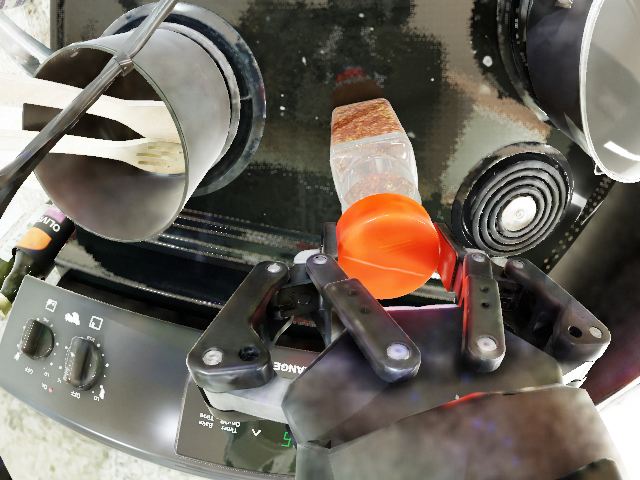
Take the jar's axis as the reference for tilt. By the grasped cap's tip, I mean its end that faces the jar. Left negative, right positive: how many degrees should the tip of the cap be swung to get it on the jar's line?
3°
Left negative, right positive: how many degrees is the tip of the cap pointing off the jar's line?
-3°
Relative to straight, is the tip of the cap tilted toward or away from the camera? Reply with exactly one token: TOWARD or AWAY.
AWAY
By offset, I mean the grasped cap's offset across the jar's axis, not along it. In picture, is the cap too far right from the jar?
No
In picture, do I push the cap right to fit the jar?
Yes
